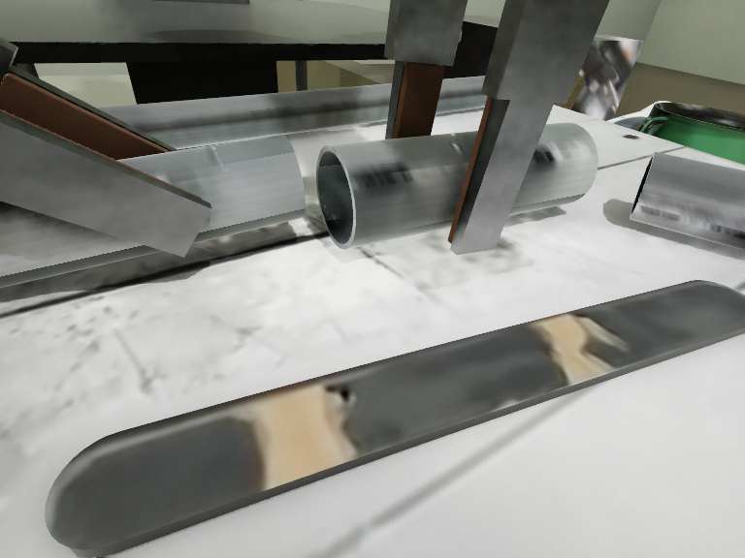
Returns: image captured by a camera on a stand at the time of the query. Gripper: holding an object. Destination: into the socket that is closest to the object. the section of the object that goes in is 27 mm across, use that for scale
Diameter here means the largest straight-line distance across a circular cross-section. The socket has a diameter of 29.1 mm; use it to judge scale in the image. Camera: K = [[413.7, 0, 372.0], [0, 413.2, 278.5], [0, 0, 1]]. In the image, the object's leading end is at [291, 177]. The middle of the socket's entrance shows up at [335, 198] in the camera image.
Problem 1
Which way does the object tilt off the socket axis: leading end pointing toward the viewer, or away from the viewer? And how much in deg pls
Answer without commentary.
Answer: Toward, 2 degrees
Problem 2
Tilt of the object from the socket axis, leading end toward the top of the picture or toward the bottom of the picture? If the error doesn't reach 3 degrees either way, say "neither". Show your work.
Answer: Leading end at [291, 177]
50 mm back along its center line: [122, 209]
If it were straight, that would be at [119, 202]
The difference has a component of 7.4 px toward the bottom of the picture
At about 3.69 px/mm, that's 7.4 / 3.69 = 2.0 mm
Its tail end leans asin(2.0 / 50) = 2° that way, so its leading end points toward the top of the picture
Final answer: neither
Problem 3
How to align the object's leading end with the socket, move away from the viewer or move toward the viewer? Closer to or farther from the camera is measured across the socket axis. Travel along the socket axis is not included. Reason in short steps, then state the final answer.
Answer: Leading end at [291, 177], socket at [335, 198]
Gap along the axis ≈ 9.9 mm
Pushed straight in, it lands at [320, 173]
Its miss has a component of 10.5 px away from the viewer
Scale that way ≈ 1.02 px/mm
Offset = 10.5 / 1.02 = 10.3 mm
Final answer: Toward
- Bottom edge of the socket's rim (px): [343, 244]
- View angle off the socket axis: 70 degrees
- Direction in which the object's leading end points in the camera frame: [0.90, -0.27, 0.35]
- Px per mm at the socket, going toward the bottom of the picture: 3.2
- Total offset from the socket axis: 13.5 mm
